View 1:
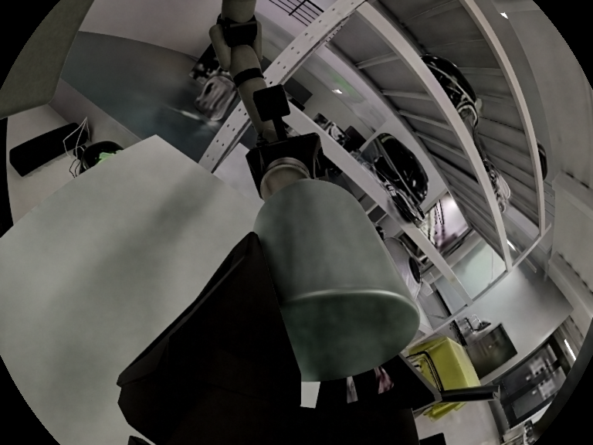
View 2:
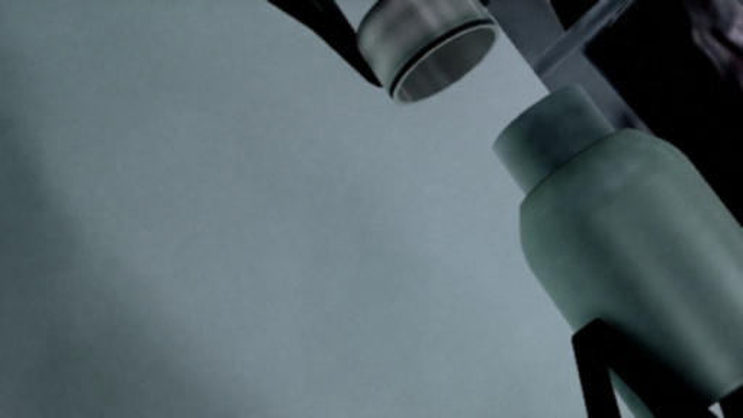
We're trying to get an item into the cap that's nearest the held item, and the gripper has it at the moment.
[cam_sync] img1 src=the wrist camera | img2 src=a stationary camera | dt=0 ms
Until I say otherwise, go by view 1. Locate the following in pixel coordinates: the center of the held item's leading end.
(306, 203)
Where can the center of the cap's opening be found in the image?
(286, 189)
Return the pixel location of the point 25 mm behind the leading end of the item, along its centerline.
(308, 218)
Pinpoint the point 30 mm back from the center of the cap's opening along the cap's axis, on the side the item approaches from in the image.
(285, 203)
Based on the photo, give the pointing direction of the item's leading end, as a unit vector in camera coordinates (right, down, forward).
[-0.03, -0.51, 0.86]
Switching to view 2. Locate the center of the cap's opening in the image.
(446, 65)
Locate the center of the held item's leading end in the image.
(537, 118)
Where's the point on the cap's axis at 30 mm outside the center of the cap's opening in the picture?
(487, 124)
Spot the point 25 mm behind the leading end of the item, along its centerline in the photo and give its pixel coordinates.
(574, 169)
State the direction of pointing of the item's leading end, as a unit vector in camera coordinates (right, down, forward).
[-0.54, -0.80, 0.27]
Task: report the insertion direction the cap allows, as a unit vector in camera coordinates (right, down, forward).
[-0.52, -0.81, 0.26]
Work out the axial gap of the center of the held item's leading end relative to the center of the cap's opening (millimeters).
40
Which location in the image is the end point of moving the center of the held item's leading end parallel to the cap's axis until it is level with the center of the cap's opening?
(480, 38)
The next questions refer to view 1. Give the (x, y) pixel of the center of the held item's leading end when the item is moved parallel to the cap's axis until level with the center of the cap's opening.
(303, 184)
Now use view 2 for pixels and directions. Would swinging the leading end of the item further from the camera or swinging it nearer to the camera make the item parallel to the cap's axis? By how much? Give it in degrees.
0°
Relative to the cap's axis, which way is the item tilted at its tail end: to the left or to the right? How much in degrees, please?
1° right
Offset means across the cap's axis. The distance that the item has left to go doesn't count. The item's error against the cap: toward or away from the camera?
Toward
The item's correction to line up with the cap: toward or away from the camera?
Away
